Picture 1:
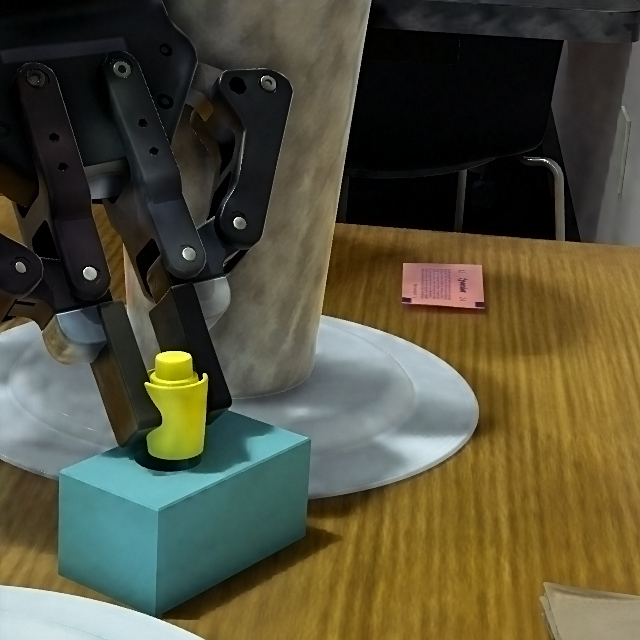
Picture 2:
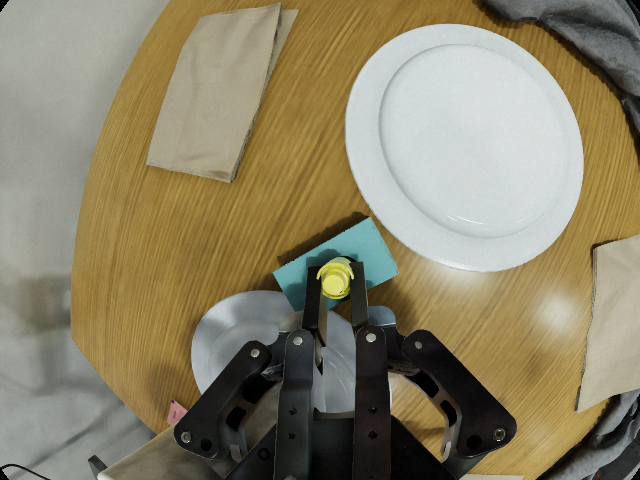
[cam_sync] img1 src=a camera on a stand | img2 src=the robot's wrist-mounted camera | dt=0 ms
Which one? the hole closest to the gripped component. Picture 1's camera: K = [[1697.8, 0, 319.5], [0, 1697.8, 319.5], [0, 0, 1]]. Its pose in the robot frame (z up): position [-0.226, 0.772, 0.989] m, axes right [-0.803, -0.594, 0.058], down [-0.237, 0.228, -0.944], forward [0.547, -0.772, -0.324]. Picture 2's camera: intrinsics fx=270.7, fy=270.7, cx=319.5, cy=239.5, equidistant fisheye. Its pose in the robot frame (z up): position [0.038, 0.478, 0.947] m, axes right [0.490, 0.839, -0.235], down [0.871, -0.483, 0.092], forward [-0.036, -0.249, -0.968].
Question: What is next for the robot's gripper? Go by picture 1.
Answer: Tilt the gripped component's tail end 3° to the right, pivoting on its leading end. Shift the gripped component 2.1 mm to the left and 0.9 mm away from the viewer. Then slide it straight in.
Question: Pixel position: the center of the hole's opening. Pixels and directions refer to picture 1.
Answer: (167,457)
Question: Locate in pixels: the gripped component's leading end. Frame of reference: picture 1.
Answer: (175,449)
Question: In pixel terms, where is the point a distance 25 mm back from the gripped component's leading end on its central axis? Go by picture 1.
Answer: (173,364)
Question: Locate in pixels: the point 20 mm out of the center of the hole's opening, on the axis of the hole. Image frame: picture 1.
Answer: (170,390)
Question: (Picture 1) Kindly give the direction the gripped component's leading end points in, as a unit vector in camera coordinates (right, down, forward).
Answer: [0.00, 0.95, 0.30]
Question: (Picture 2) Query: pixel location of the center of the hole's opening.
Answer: (344,272)
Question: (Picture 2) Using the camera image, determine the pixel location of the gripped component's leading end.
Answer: (340,270)
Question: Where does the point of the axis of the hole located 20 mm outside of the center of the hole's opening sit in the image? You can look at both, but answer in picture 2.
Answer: (338,280)
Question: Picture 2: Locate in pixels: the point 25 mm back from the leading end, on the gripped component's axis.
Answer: (333,283)
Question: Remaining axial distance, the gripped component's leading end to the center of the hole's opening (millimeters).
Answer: 2.8 mm
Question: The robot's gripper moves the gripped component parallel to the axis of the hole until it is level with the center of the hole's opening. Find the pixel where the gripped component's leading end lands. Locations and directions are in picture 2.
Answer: (341,269)
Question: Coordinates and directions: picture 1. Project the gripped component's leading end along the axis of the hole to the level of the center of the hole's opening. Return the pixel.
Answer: (175,459)
